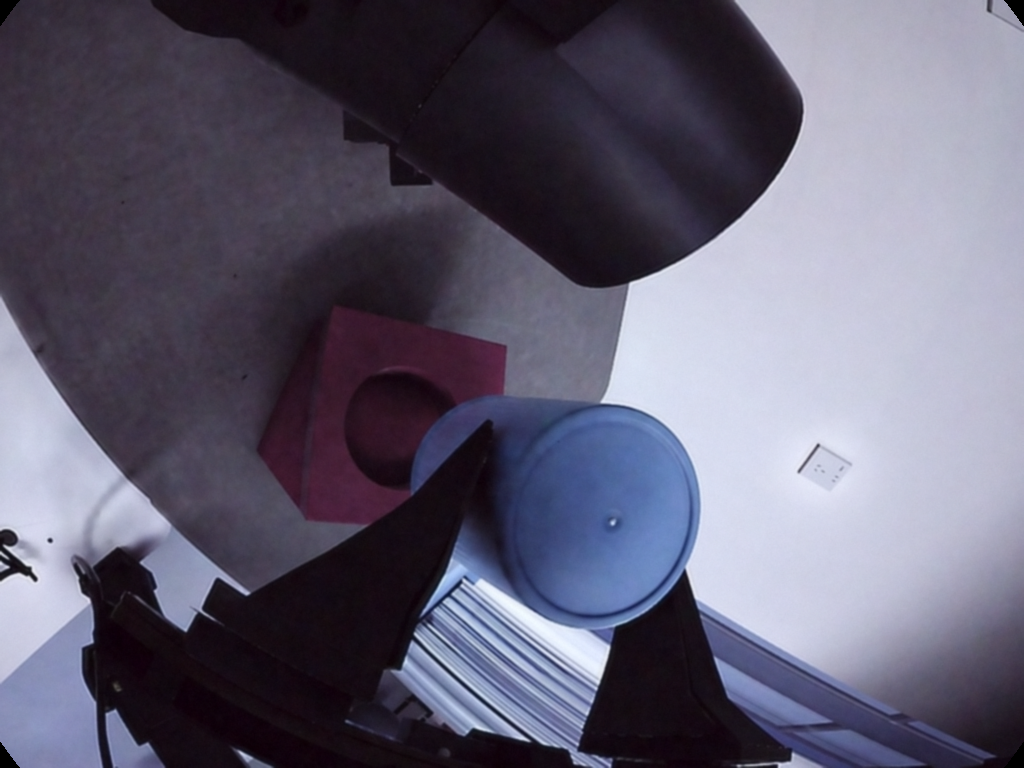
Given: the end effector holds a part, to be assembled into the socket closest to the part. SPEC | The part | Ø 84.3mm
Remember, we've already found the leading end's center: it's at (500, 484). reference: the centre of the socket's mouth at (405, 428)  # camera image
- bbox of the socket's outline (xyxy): [344, 366, 461, 490]
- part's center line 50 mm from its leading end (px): (534, 495)
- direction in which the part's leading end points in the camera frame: [-0.27, 0.14, 0.95]
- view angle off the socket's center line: 19 deg
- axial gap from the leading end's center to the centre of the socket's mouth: 107.5 mm
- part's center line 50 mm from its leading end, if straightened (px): (569, 491)
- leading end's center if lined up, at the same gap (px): (481, 418)
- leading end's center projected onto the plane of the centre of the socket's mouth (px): (419, 472)
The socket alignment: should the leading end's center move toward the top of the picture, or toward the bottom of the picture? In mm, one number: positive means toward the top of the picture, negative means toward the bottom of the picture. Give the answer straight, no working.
+30.8
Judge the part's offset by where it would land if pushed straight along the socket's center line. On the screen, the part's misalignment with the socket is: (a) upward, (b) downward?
(b) downward
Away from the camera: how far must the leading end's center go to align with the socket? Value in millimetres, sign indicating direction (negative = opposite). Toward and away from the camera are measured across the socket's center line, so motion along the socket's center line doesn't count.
-10.4
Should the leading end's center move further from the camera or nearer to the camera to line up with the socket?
nearer
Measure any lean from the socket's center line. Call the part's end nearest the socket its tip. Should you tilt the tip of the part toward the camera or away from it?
toward
